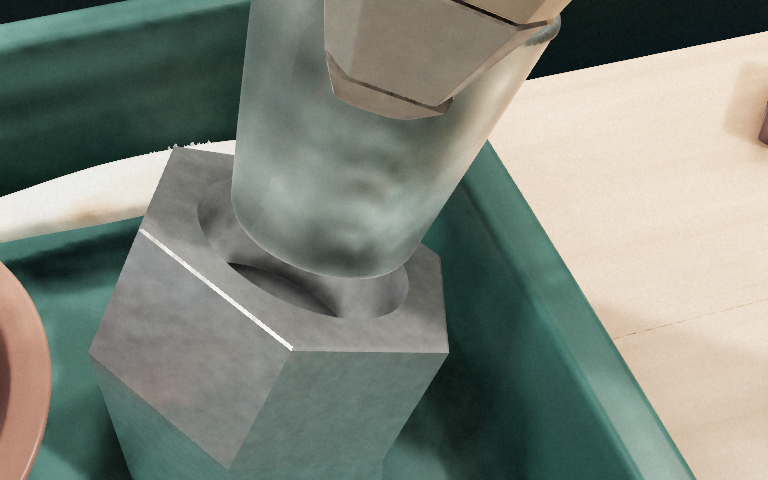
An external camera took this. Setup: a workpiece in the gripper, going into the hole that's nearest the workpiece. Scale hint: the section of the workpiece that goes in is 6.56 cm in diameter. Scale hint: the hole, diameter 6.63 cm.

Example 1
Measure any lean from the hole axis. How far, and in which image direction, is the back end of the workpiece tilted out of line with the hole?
6.3° to the left
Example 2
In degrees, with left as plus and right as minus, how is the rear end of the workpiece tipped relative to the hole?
+6.3°
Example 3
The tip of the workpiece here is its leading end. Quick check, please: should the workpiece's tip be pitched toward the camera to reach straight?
Yes
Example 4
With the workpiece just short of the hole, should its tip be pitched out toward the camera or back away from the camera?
Out toward the camera
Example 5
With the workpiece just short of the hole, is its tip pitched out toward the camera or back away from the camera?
Back away from the camera
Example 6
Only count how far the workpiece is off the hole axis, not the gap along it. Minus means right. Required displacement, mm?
1.4 mm
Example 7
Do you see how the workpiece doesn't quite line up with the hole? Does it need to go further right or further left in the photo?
It needs to go further left.
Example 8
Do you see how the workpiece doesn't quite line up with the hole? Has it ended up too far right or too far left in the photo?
It's ended up too far right.
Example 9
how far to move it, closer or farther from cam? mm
closer, 6.2 mm
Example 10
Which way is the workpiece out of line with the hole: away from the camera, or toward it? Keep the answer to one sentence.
It is out of line away from the camera.
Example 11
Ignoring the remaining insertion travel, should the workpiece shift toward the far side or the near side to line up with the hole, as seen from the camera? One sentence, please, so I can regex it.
It should shift toward the near side.
